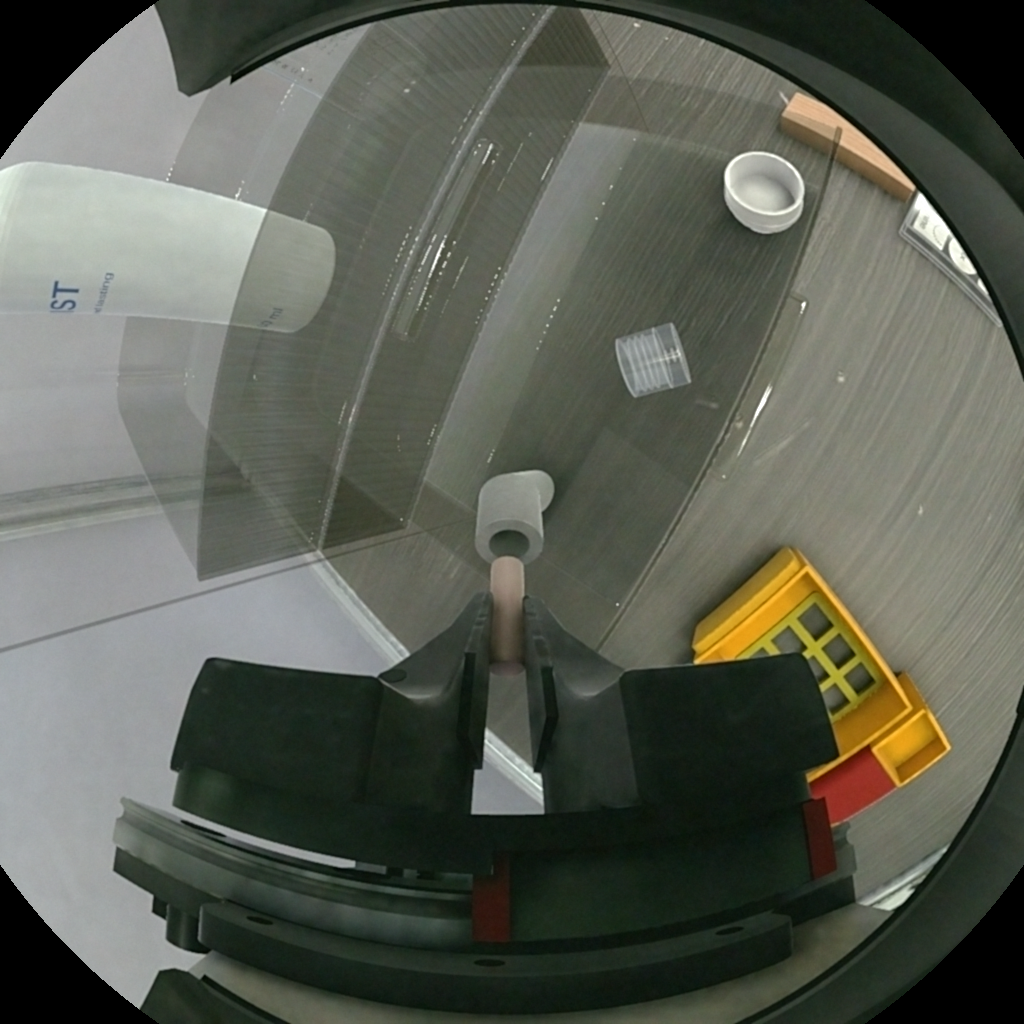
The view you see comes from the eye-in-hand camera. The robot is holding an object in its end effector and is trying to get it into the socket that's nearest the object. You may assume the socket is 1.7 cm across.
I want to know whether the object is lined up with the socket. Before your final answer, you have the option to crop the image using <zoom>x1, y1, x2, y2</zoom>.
<zoom>420, 500, 600, 680</zoom>
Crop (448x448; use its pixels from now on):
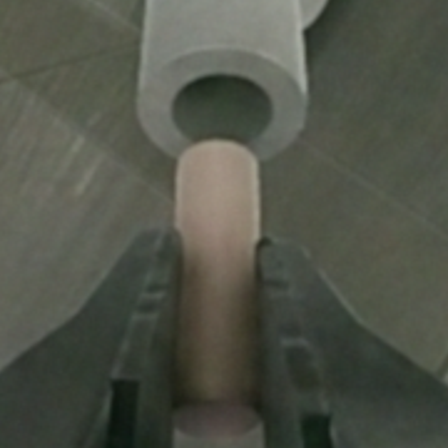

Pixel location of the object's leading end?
(217, 166)

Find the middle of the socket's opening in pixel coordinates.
(222, 111)

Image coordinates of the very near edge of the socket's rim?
(222, 73)

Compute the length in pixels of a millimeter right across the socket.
6.1

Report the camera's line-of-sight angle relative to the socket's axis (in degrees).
44°

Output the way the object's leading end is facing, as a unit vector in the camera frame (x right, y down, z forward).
[0.00, -0.67, 0.74]

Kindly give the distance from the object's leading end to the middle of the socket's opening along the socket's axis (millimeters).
12.9 mm

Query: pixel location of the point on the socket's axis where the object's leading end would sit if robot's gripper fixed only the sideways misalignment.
(221, 169)

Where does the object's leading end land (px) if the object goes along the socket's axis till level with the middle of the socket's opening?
(218, 109)

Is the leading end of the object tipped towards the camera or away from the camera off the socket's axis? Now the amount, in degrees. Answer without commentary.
towards, 2°

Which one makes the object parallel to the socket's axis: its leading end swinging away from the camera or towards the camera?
away

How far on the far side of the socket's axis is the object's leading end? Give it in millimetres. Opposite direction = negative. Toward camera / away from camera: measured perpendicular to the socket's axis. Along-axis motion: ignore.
-0.5
